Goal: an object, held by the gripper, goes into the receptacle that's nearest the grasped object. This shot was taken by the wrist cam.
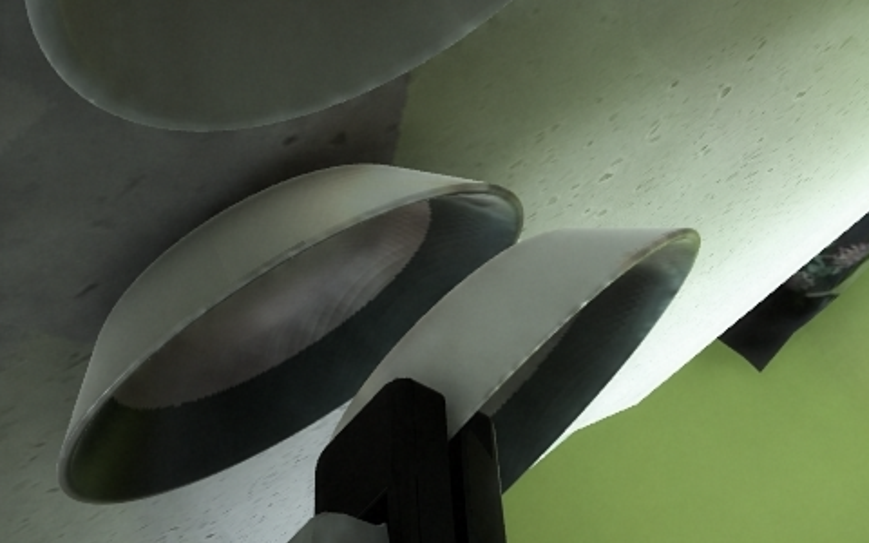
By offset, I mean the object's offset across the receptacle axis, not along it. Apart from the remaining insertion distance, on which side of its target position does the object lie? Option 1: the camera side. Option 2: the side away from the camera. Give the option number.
1
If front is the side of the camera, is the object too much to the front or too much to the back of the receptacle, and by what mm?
Too much to the front, 2.4 mm.
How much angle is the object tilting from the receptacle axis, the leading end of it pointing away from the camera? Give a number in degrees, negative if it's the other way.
0.3
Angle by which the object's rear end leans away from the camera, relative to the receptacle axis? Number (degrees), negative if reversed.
-0.3
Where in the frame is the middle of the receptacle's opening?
[312, 349]
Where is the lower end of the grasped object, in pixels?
[443, 348]
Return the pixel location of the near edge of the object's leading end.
[423, 305]
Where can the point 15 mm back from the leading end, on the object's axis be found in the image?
[504, 408]
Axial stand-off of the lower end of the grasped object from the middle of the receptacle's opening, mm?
13.6 mm
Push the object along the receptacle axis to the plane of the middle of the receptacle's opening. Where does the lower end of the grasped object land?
[400, 286]
